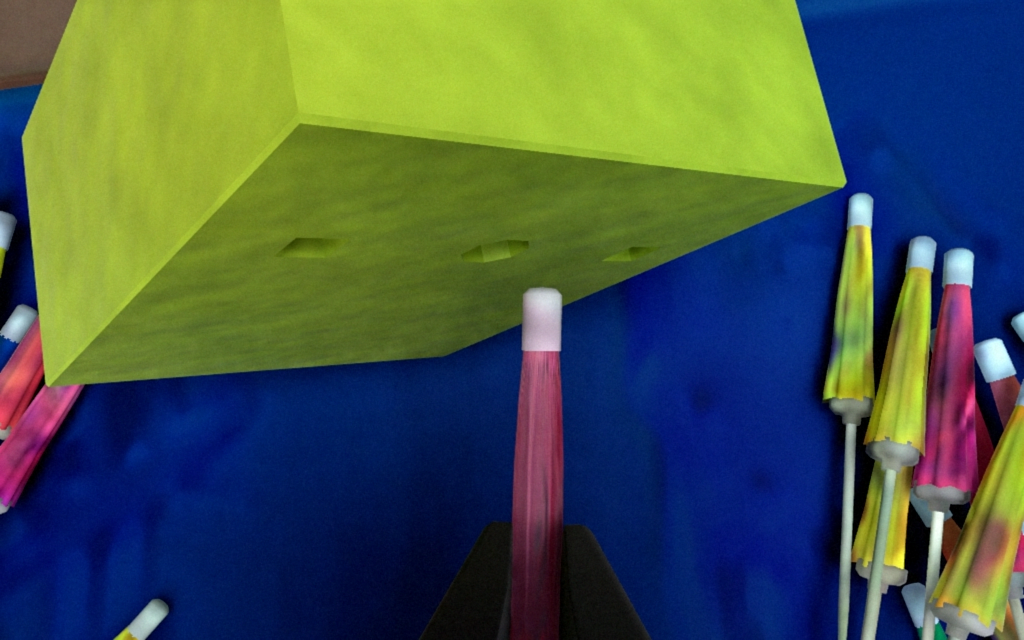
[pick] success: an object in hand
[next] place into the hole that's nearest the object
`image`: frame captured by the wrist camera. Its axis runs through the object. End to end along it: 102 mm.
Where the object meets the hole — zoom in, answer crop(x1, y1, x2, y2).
crop(320, 130, 740, 550)
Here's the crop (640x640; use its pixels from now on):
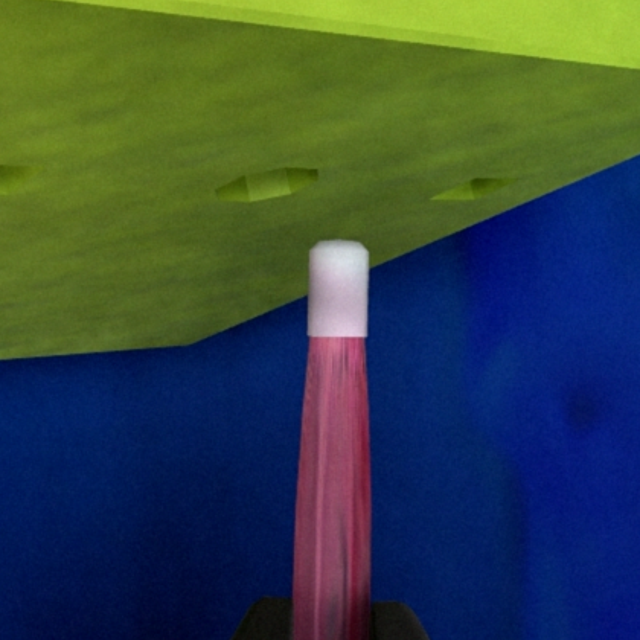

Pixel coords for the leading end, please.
(339, 239)

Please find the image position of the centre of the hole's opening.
(267, 185)

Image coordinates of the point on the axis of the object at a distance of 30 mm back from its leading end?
(331, 589)

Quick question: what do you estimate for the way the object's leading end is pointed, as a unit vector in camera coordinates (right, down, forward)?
[0.02, -1.00, 0.01]

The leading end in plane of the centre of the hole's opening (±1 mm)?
No

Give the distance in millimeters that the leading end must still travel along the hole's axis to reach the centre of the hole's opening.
6.6 mm

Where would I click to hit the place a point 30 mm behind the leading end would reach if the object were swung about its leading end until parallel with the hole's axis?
(412, 590)

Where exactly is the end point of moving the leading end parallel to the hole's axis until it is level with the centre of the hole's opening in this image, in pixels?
(324, 166)

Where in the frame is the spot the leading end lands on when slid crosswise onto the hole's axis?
(281, 256)

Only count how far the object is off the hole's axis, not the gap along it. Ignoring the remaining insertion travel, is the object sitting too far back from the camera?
No.

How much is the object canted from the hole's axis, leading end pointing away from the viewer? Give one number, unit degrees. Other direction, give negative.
-10

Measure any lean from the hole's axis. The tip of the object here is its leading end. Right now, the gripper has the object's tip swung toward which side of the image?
Right

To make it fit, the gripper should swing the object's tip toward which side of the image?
Left
